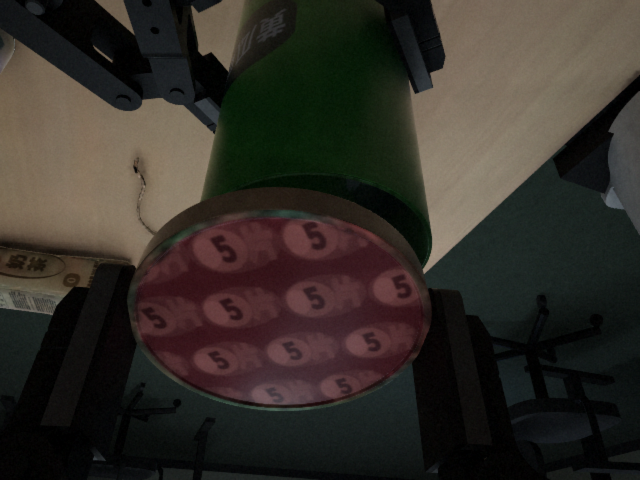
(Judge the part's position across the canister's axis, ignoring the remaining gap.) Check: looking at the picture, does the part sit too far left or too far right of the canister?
Too far left
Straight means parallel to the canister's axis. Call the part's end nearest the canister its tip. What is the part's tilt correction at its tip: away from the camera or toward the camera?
The tip needs 15° toward the camera.
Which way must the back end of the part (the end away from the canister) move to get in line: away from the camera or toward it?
Away from the camera
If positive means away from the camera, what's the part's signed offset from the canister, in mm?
-5.6 mm
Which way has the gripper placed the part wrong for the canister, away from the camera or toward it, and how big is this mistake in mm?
Toward the camera, 5.6 mm.
